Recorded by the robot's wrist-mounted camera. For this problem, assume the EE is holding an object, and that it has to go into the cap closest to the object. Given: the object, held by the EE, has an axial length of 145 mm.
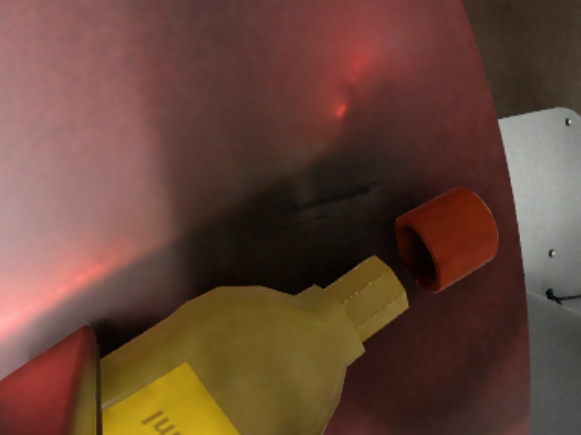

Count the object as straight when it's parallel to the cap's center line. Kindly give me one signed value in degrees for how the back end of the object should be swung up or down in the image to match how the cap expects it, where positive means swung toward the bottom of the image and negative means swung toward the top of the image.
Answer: -8°
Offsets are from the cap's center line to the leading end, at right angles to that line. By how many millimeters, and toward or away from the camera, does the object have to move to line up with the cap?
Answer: 1.8 mm toward the camera.
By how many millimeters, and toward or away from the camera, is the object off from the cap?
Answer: 1.8 mm away from the camera.
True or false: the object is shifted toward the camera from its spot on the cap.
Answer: False
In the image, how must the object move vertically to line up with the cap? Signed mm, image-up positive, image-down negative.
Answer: +2.3 mm
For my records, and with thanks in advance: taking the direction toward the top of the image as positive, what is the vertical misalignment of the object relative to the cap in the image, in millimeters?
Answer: -2.3 mm
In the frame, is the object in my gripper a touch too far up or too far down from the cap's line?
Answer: down
